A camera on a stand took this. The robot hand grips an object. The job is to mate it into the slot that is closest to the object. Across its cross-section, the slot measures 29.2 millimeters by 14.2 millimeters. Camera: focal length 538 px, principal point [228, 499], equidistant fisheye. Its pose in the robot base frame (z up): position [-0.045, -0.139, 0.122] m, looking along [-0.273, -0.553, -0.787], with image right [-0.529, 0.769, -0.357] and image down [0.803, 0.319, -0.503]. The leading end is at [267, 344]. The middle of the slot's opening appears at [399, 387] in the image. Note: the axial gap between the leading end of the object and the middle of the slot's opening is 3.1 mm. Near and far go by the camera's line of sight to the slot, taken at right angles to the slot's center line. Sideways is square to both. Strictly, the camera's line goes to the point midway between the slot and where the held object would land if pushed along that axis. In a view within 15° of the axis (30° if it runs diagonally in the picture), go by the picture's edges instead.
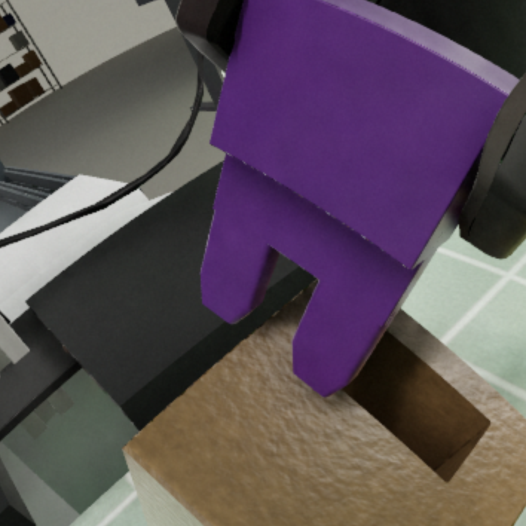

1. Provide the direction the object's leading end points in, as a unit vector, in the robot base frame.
[0.20, -0.51, -0.84]
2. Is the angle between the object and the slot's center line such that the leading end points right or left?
Left
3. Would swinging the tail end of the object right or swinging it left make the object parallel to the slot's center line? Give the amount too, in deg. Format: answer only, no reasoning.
3° left
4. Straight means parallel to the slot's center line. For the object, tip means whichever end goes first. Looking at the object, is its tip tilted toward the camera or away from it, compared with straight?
toward
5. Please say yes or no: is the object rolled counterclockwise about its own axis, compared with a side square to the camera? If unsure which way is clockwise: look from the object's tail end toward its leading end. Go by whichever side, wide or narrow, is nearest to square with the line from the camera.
No
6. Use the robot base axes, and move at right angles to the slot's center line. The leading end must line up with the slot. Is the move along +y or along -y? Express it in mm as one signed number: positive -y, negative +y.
-16.9
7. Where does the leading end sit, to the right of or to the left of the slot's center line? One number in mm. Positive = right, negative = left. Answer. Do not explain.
-20.0
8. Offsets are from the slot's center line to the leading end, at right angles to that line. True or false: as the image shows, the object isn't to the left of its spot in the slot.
False
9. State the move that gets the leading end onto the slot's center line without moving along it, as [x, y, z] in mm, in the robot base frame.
[-7.4, 16.9, -9.5]
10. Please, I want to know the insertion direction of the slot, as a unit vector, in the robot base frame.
[0.00, -0.49, -0.87]
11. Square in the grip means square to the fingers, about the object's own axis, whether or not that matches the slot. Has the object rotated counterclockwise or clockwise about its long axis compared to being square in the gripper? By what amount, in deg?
1° clockwise
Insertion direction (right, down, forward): [-0.06, 0.28, 0.96]
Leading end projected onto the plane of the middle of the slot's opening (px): [264, 355]
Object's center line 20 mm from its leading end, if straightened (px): [289, 249]
